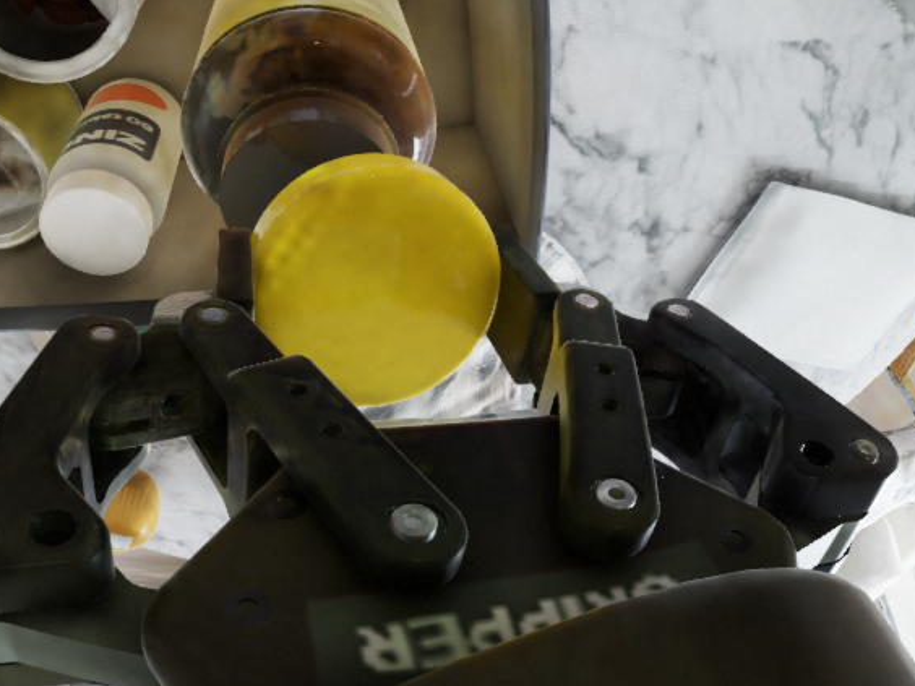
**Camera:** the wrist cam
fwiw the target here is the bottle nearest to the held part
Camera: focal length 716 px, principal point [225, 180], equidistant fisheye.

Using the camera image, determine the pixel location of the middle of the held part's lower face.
[366, 272]

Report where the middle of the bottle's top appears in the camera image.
[309, 201]

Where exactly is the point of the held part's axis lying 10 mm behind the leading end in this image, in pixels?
[373, 289]

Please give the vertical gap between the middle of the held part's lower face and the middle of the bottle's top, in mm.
35

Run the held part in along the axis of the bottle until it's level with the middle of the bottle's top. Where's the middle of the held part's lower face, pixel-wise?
[358, 187]

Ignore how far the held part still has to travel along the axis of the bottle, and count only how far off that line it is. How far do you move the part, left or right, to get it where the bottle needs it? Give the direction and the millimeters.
13 mm left

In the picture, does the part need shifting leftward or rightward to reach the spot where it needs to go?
It needs shifting leftward.

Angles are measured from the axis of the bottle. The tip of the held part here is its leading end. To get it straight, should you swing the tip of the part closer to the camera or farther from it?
closer

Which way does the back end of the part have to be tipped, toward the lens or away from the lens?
Away from the lens

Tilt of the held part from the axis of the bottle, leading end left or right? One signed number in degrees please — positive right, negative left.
-6.5

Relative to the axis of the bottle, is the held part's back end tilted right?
yes

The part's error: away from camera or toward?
Toward the camera.

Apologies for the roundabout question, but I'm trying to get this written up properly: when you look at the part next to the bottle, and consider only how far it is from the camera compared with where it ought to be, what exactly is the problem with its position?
It's too close to the camera

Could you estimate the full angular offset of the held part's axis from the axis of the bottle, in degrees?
20.8
